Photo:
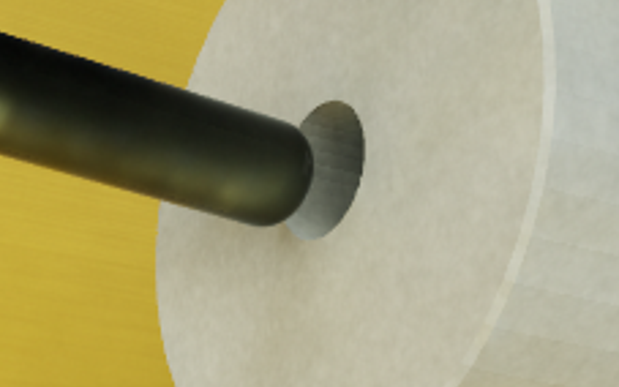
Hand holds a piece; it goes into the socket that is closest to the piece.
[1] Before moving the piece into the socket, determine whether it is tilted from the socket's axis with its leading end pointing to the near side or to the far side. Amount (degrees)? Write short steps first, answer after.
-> If it were straight, the piece would be seen about 58° from end-on
It's seen about 55° from end-on
Its tail end leans 58 - 55 = 3° to the near side, so its leading end points to the far side
Answer: far side, 3°

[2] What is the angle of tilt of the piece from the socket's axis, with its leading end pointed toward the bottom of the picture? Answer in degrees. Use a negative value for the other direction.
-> 3
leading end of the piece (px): (292, 181)
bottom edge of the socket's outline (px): (303, 239)
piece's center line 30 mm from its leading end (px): (10, 97)
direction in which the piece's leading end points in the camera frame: [0.88, 0.20, 0.43]
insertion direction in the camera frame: [0.91, 0.16, 0.38]
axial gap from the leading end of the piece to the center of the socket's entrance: 2.2 mm
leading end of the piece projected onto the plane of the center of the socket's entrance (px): (312, 185)
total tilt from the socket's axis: 4°
